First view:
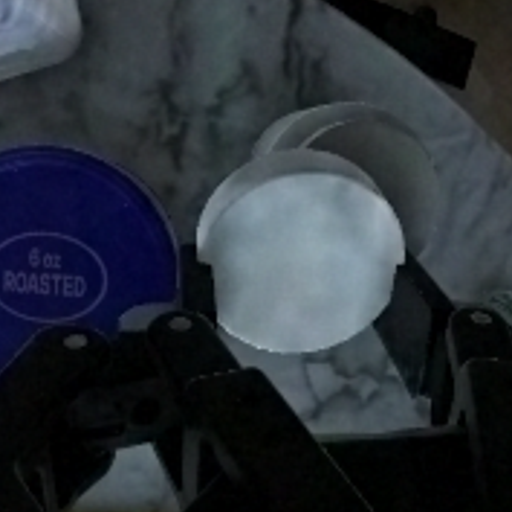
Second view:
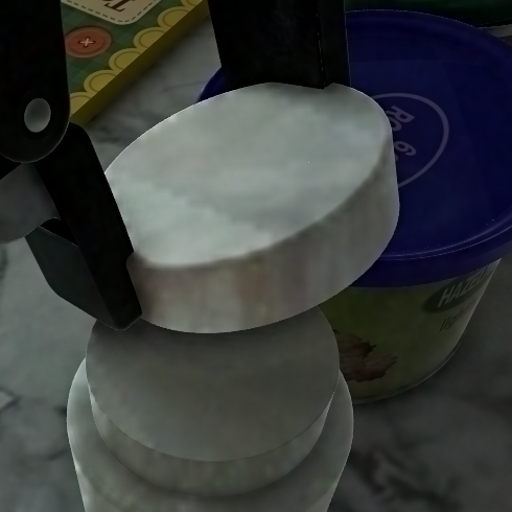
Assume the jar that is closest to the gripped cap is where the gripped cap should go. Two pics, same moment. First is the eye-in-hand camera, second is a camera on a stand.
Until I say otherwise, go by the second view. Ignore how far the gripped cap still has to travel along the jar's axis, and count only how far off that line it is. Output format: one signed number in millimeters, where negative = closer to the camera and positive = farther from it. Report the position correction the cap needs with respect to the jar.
-20.1
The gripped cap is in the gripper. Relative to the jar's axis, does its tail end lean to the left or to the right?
left
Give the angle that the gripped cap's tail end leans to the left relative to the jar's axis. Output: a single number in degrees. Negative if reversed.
16
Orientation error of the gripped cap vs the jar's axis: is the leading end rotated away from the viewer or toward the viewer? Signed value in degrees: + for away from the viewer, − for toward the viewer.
-8
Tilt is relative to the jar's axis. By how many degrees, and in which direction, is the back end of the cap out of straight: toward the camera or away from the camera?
8°, away from the camera
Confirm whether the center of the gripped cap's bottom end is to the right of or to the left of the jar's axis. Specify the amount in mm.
4.3 mm right
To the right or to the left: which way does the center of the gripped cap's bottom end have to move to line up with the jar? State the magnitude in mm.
4.3 mm left
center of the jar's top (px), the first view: (364, 201)
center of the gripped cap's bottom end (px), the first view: (295, 241)
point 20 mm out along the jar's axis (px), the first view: (383, 211)
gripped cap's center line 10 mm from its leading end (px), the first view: (302, 260)
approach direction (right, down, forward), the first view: [0.03, -0.14, 0.99]
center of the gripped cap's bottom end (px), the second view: (244, 232)
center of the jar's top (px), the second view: (207, 353)
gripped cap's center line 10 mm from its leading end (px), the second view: (231, 184)
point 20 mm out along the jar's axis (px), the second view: (212, 273)
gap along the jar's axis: 7.5 mm
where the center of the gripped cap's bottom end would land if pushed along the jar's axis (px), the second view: (241, 262)
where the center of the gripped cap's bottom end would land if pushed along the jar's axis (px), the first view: (291, 236)
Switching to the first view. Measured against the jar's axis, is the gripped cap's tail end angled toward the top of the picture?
no
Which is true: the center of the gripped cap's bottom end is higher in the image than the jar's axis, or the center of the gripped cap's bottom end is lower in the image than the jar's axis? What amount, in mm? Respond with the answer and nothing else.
8.8 mm lower
